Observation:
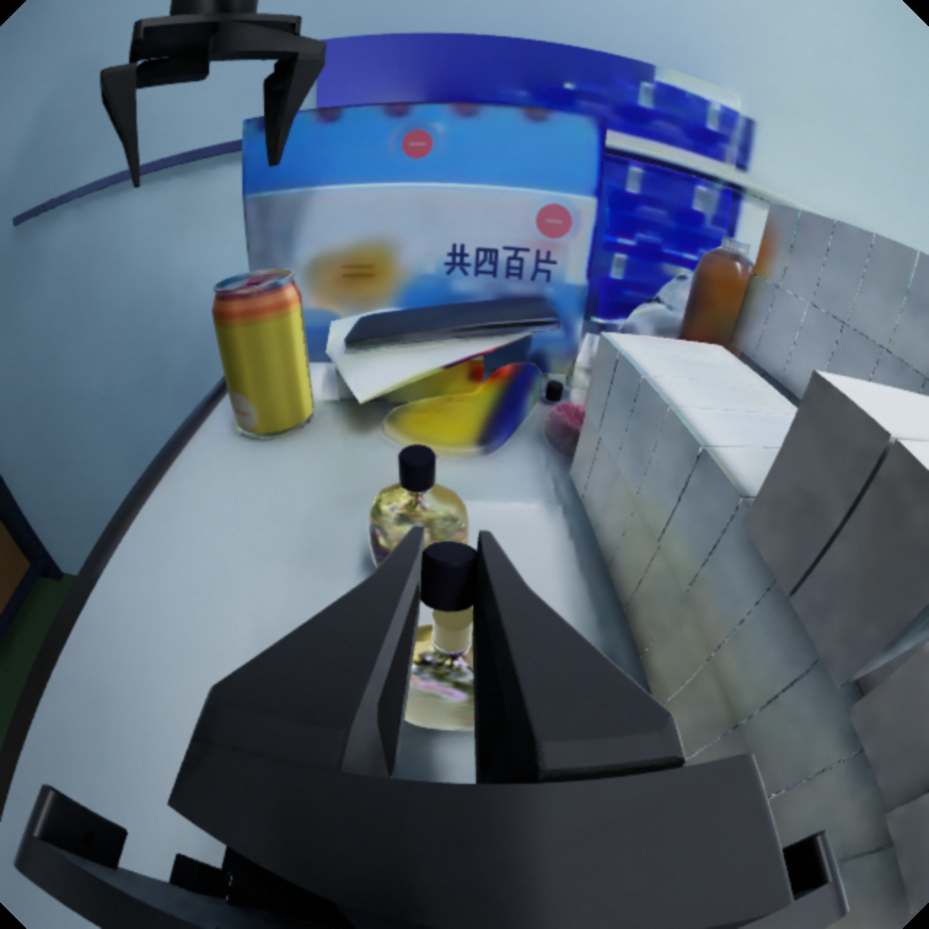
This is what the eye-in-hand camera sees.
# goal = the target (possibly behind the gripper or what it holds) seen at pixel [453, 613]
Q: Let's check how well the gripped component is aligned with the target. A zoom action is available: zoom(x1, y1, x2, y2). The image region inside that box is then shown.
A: zoom(360, 510, 510, 660)
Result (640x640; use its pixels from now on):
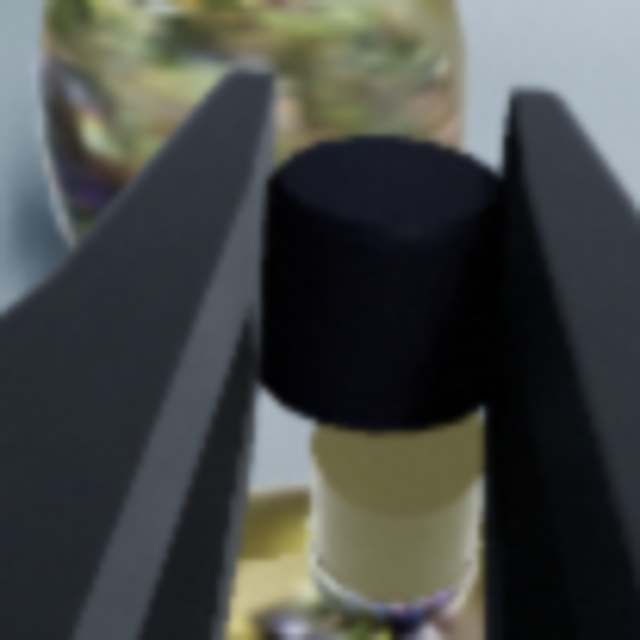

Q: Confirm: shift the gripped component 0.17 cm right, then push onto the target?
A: Not yet. Tilt the gripped component's upper end 24.3° toward the camera, pivoting on its lower end. Then make that move, and guide it straight on.
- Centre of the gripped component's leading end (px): (376, 378)
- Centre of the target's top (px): (400, 442)
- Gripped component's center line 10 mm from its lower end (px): (386, 237)
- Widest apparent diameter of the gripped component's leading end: 243 px
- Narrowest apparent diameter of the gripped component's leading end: 120 px
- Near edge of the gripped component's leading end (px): (374, 441)
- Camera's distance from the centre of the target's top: 12.4 cm
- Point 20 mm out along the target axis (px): (410, 252)
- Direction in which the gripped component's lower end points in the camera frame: [-0.07, 0.97, 0.22]
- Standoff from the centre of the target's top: 0.67 cm
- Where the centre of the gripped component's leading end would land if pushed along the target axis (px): (374, 436)
